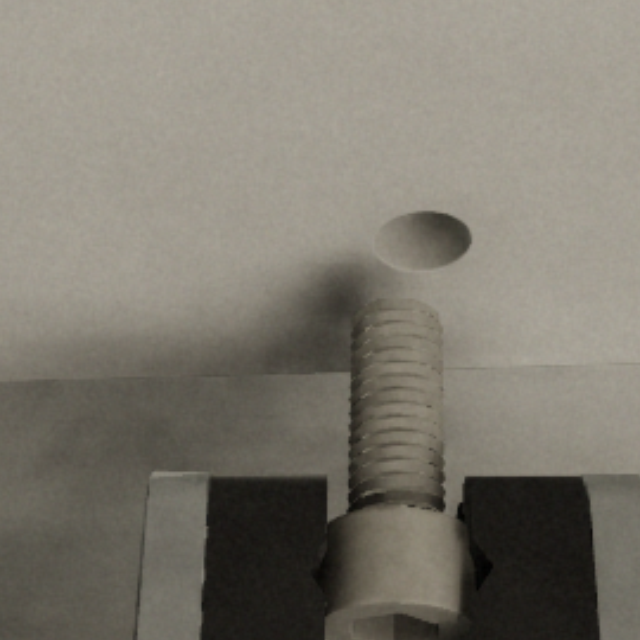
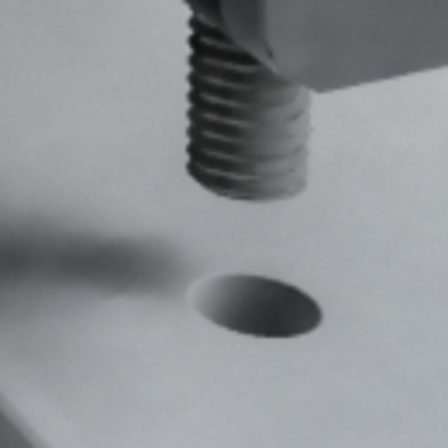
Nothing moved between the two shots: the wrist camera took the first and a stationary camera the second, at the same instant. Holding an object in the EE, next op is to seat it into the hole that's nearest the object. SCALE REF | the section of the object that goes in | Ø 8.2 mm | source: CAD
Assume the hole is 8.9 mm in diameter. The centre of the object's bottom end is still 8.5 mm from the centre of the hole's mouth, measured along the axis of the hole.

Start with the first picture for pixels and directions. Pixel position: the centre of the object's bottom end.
[397, 320]
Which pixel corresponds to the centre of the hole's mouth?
[422, 243]
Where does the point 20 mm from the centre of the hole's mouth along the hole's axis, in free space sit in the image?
[439, 429]
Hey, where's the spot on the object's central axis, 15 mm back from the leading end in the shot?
[396, 475]
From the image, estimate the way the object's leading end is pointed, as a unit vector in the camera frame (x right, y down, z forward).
[0.01, -0.81, 0.59]
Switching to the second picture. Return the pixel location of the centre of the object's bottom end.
[247, 178]
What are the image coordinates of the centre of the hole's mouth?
[256, 303]
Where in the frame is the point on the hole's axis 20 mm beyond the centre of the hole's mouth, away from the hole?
[298, 41]
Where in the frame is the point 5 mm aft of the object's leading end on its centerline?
[249, 111]
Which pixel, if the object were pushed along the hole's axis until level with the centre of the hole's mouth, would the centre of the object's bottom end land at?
[231, 284]
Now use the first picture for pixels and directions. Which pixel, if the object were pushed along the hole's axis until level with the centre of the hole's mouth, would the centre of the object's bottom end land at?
[391, 245]
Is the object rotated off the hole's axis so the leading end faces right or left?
Right
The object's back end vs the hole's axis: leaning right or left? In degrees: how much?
4° left
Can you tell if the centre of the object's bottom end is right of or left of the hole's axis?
Left
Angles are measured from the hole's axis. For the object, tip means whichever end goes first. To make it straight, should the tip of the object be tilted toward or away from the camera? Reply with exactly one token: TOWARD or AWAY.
AWAY
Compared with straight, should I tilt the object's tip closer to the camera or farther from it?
Farther from the camera.
